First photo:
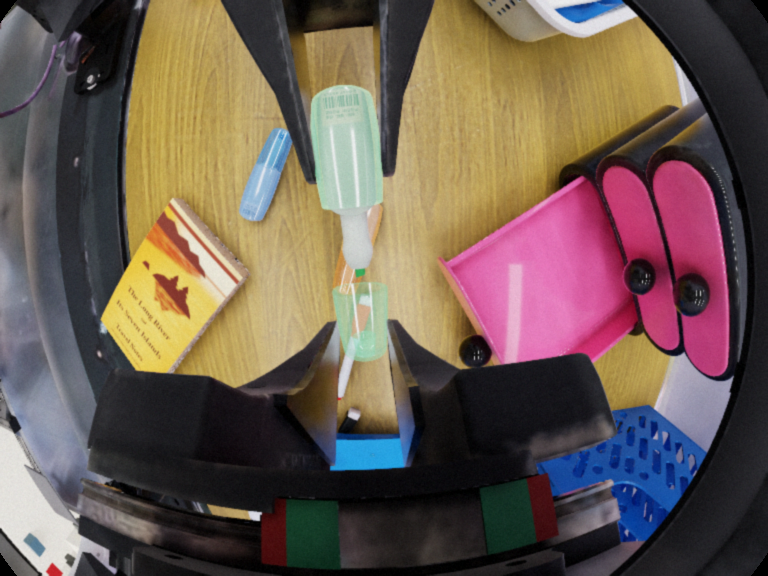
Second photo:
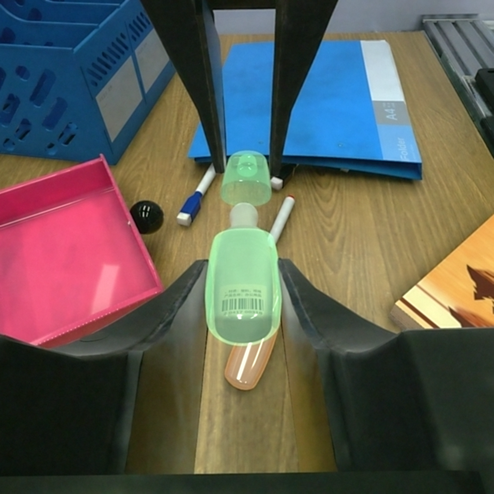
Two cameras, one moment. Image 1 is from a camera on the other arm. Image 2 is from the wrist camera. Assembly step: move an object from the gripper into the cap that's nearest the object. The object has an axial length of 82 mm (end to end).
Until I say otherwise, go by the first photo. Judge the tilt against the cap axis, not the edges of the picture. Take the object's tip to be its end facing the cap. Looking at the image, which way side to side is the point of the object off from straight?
Right

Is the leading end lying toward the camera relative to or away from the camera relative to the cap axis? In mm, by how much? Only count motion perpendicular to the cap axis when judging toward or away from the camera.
away, 2 mm

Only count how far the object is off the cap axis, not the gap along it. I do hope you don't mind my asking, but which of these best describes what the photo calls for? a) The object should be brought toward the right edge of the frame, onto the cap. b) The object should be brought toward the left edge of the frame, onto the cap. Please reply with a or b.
b

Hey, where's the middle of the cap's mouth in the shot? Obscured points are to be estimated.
[359, 288]

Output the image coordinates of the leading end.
[360, 277]

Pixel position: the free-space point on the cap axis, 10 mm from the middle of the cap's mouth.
[358, 268]

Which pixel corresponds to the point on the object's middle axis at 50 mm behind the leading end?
[348, 164]

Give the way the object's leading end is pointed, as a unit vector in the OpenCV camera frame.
[0.07, 0.88, 0.47]

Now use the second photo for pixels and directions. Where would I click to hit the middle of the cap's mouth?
[245, 193]

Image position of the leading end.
[244, 202]

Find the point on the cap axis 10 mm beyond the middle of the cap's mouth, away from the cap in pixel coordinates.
[245, 205]

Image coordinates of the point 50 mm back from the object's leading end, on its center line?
[243, 268]

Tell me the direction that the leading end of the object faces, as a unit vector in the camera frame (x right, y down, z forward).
[0.00, -0.59, 0.81]

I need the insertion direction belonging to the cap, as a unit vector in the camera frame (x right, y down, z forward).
[0.03, -0.63, 0.77]

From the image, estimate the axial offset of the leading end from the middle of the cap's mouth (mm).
5 mm

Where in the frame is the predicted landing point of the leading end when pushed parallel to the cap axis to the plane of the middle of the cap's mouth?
[244, 197]

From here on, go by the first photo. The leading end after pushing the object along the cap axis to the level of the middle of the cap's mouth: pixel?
[361, 286]
